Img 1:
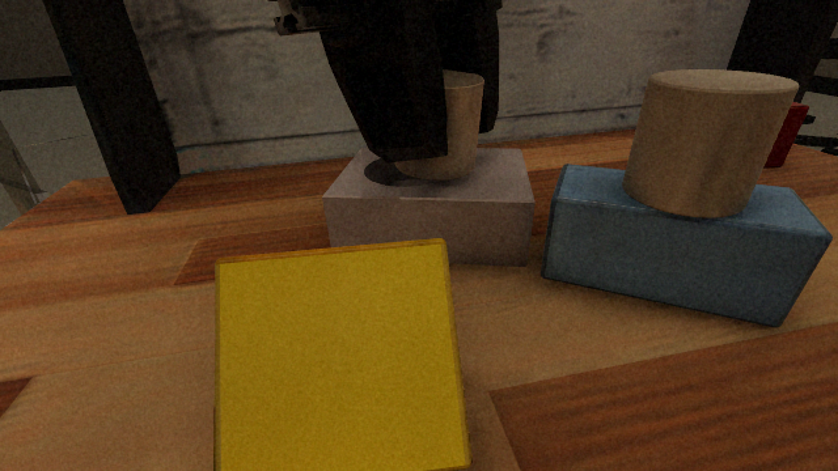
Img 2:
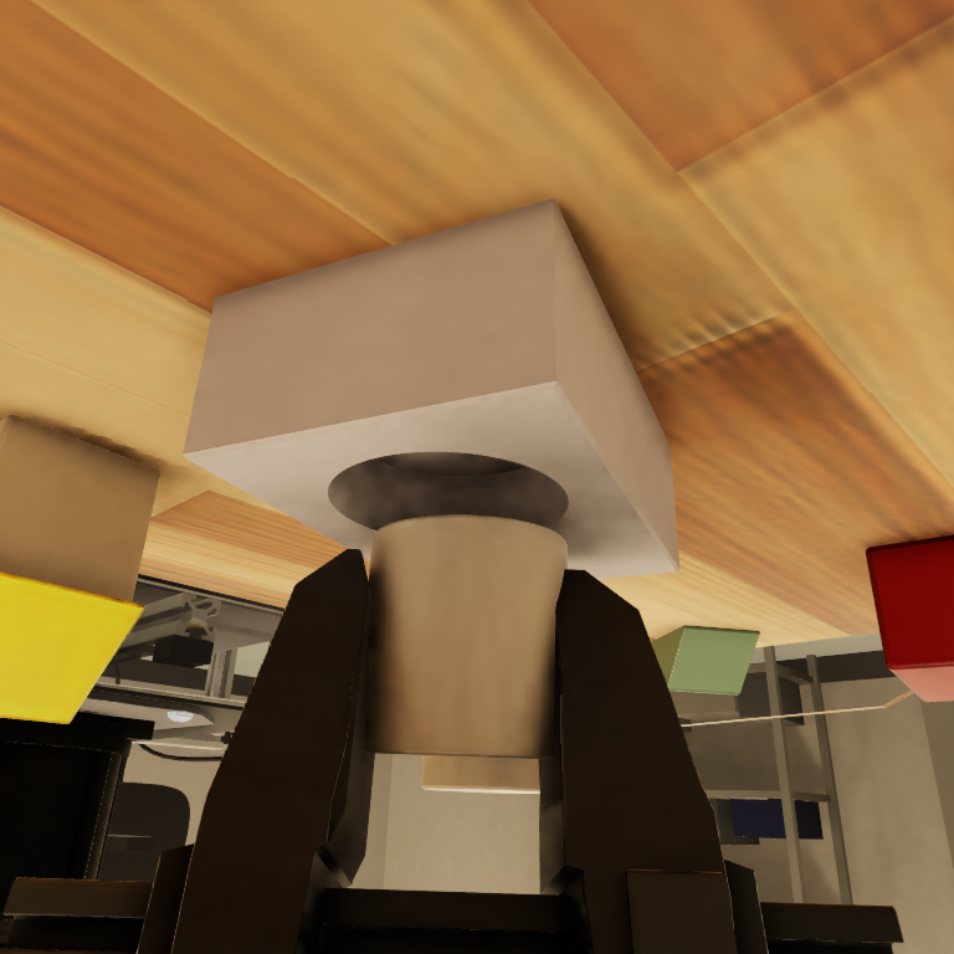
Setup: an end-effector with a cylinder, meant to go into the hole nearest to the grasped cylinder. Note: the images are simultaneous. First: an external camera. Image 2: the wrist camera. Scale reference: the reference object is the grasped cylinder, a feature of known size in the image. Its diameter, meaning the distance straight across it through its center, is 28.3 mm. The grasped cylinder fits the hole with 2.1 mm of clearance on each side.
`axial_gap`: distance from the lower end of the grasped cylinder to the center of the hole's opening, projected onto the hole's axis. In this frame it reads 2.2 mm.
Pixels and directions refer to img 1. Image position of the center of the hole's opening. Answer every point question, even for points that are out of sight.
(408, 168)
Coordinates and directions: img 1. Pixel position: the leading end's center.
(434, 164)
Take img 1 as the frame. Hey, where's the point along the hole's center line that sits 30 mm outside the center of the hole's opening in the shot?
(404, 81)
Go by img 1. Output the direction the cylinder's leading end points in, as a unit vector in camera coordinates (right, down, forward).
[-0.02, 0.84, 0.55]
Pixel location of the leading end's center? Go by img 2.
(469, 542)
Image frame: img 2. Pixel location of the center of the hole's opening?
(448, 503)
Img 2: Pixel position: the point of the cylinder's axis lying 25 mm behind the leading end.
(463, 721)
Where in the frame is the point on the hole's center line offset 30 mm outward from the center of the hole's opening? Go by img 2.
(436, 735)
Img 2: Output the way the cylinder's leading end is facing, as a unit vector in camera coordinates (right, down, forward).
[0.03, -0.94, 0.34]
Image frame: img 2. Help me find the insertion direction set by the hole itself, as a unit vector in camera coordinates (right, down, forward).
[0.03, -0.91, 0.40]
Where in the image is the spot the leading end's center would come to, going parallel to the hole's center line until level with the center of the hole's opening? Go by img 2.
(470, 527)
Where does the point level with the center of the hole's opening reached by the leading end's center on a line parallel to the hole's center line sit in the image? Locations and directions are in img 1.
(434, 169)
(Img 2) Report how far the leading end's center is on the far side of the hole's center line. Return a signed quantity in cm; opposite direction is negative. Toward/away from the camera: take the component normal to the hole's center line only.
0.9
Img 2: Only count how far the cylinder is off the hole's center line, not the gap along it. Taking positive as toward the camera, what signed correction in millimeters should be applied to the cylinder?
+9 mm
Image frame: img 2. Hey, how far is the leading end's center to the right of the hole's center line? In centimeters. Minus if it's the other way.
0.3
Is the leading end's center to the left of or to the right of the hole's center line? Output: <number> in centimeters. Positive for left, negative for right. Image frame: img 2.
-0.3
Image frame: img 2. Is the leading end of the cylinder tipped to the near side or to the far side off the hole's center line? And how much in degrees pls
near side, 4°
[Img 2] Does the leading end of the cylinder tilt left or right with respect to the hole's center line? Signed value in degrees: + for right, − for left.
0
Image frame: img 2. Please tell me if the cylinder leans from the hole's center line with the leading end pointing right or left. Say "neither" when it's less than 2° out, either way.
neither
